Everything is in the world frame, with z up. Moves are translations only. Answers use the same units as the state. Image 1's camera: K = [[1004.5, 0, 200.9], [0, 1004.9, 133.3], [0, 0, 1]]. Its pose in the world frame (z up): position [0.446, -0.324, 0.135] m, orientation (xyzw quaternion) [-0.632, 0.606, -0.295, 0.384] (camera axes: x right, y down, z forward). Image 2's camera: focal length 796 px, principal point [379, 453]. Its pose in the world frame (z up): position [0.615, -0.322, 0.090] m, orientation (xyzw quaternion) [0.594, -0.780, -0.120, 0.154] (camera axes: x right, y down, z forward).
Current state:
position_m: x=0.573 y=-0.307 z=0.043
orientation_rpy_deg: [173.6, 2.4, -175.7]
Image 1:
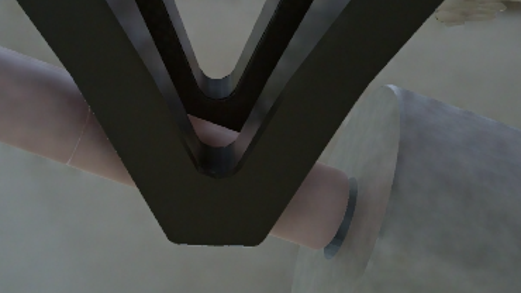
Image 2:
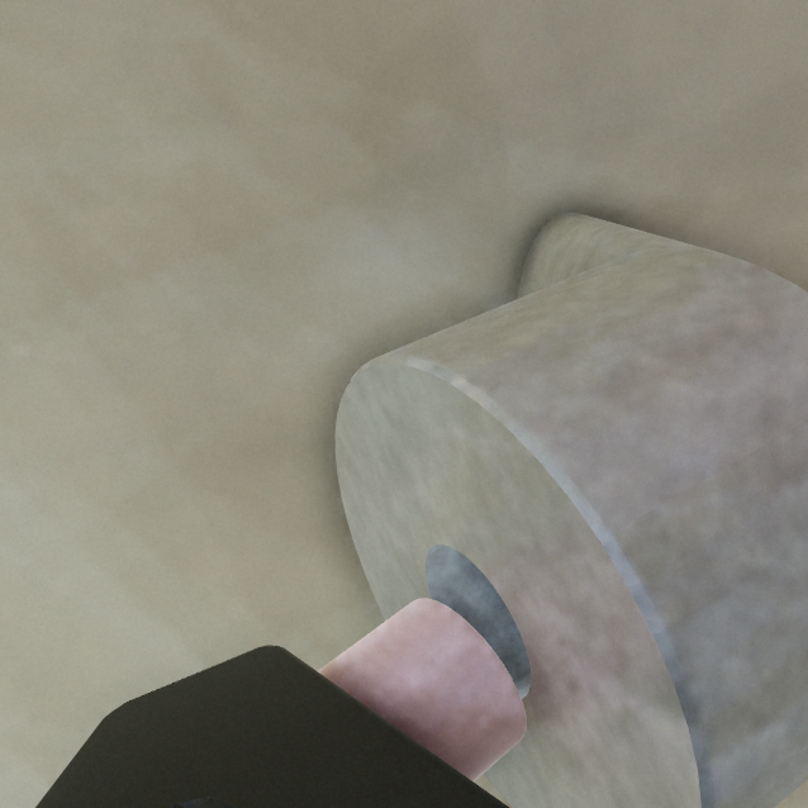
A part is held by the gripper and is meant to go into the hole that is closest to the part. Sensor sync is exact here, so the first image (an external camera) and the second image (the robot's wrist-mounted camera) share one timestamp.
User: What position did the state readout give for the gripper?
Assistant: x=0.573 y=-0.307 z=0.043

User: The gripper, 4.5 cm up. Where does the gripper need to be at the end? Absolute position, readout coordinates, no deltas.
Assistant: x=0.573 y=-0.307 z=0.088

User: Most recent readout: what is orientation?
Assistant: [173.6, 2.4, -175.7]
